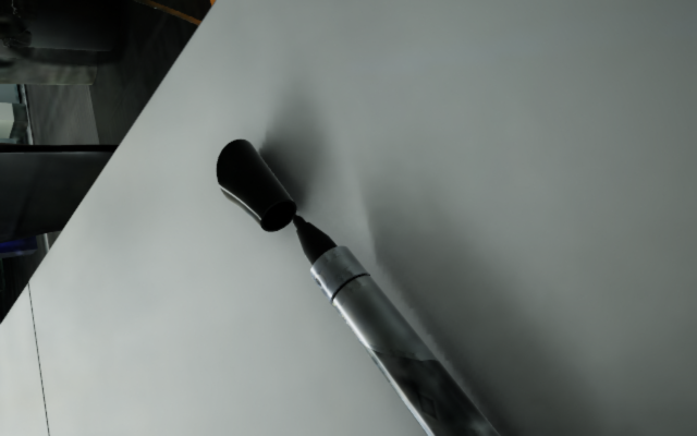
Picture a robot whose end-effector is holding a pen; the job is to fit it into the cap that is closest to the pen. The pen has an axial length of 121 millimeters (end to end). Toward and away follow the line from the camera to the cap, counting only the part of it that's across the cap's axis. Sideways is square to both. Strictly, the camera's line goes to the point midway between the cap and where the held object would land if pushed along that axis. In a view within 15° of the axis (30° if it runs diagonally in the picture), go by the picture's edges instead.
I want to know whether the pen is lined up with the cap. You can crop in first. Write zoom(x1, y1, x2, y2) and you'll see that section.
zoom(220, 140, 360, 280)
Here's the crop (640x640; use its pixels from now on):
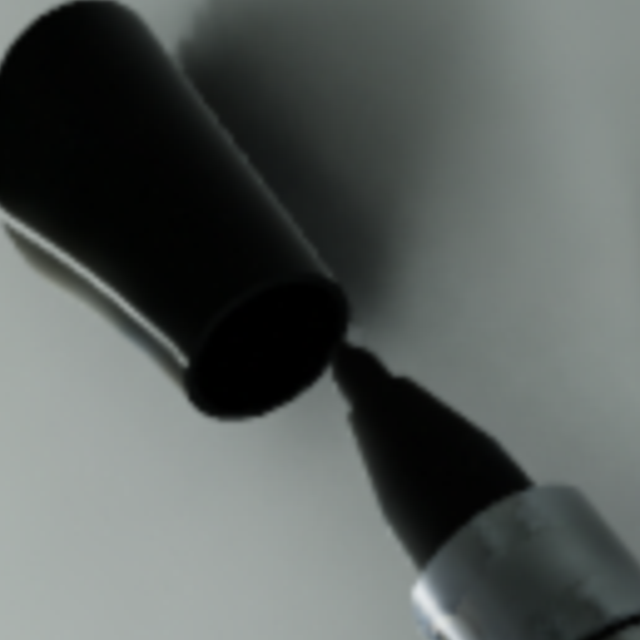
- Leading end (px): (336, 346)
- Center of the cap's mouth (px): (268, 347)
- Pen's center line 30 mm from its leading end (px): (549, 623)
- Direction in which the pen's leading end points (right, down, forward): [-0.56, -0.66, 0.51]
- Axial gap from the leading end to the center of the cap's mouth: 11 mm
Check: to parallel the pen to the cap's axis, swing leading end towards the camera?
No
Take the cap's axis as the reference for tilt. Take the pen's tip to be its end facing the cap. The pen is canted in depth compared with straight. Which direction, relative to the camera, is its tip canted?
Toward the camera
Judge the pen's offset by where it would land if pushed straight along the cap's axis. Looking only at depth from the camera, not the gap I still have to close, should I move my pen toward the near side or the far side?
Toward the far side.
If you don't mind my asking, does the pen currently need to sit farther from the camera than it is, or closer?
farther
